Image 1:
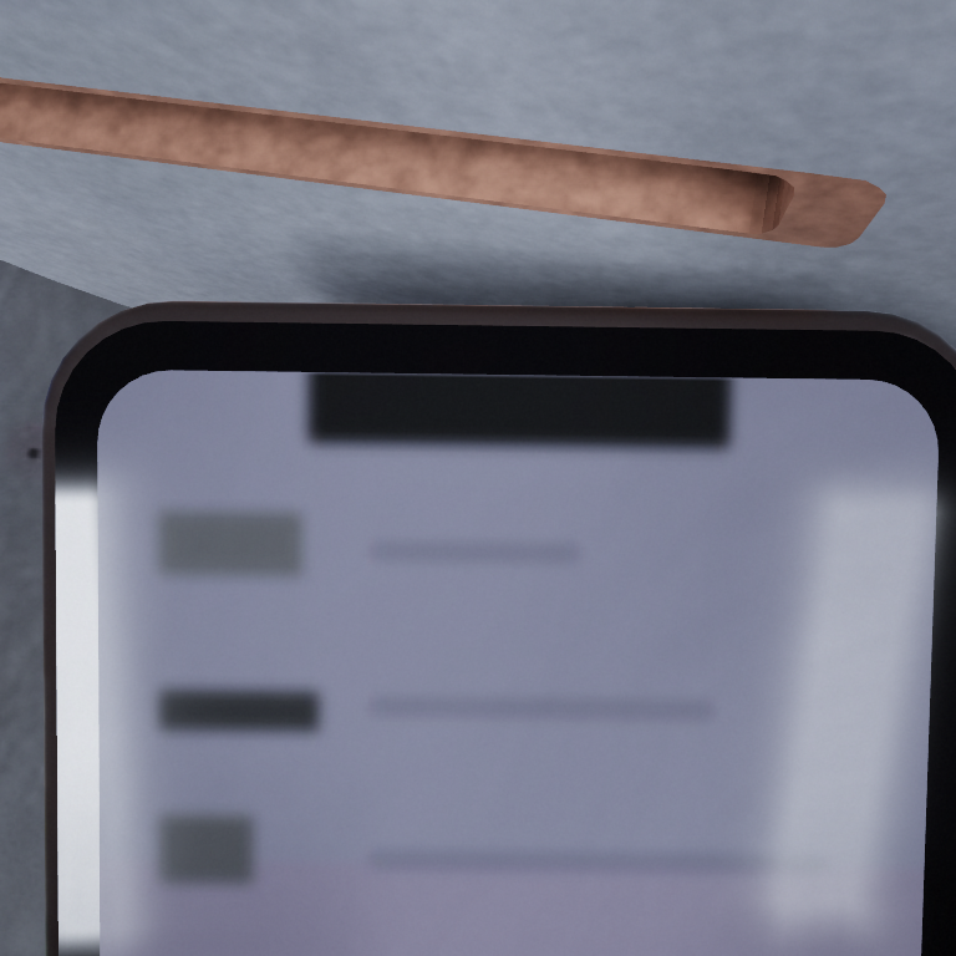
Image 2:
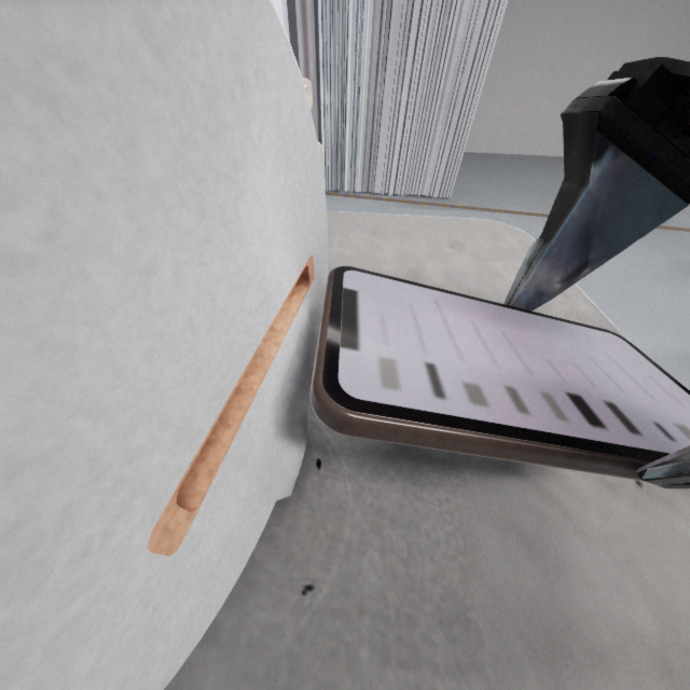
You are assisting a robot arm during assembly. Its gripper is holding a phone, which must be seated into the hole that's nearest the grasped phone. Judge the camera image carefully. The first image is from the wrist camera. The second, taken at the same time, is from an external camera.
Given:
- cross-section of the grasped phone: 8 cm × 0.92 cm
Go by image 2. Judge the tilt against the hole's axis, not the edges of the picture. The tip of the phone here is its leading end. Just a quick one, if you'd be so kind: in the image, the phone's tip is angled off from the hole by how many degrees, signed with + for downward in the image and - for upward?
-2°
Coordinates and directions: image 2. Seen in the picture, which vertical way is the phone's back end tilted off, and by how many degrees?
Down, 2°
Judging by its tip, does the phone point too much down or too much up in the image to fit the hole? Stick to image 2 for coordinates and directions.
up
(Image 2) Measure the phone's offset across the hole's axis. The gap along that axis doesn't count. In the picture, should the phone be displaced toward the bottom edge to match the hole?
Yes
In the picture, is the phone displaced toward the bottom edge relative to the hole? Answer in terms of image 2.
No
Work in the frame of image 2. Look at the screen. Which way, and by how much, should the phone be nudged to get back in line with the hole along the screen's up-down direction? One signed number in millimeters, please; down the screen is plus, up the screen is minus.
+11.5 mm
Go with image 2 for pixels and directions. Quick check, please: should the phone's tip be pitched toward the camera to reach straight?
No
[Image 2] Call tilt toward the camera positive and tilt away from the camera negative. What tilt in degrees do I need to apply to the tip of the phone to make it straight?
-15°
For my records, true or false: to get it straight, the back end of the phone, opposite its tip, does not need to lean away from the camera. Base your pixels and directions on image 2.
True
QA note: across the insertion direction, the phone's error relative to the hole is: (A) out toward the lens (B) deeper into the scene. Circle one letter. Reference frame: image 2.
B
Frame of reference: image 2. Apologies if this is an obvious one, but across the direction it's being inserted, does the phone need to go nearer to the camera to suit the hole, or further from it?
nearer
